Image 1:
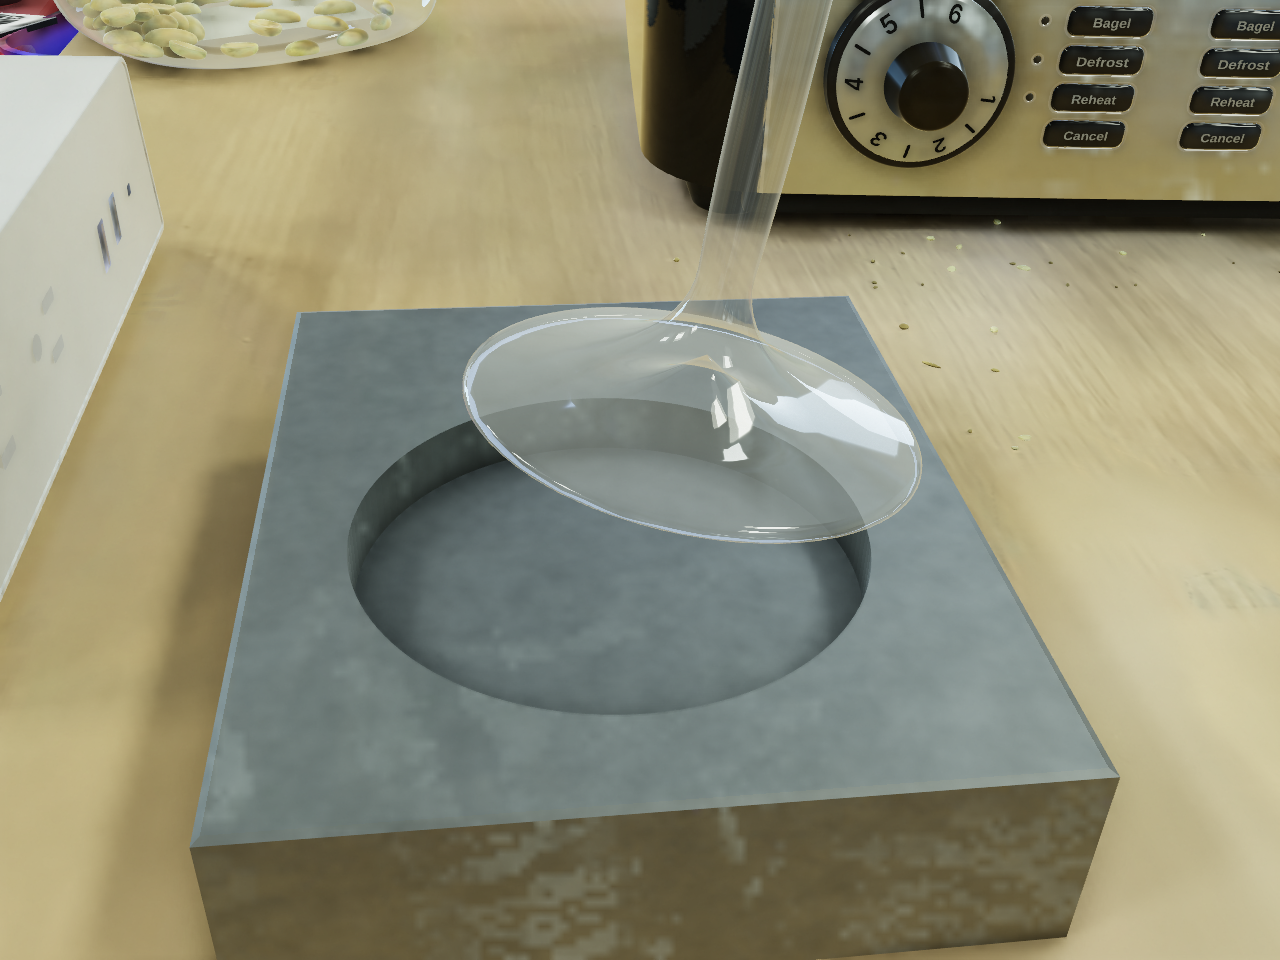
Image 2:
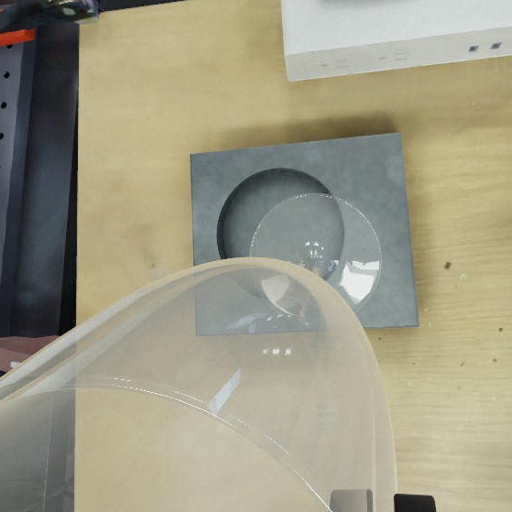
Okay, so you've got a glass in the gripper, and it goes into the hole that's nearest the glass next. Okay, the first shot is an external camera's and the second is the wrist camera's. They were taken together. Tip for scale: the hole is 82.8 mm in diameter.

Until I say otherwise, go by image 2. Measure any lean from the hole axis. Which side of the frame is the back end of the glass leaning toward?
Right
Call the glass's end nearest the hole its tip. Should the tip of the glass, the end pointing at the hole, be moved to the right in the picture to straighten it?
Yes
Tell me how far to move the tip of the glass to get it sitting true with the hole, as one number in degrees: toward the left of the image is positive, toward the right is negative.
-3°
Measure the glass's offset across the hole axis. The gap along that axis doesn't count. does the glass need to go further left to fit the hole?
yes
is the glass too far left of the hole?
no
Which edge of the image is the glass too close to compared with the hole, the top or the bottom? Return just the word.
bottom
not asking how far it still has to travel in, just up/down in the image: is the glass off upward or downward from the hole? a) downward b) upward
a
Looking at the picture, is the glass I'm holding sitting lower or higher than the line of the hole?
lower
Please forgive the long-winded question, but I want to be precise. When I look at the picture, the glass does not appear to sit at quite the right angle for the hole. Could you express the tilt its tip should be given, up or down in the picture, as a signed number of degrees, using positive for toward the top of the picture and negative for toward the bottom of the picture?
-9°
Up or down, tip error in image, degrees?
Up 9°
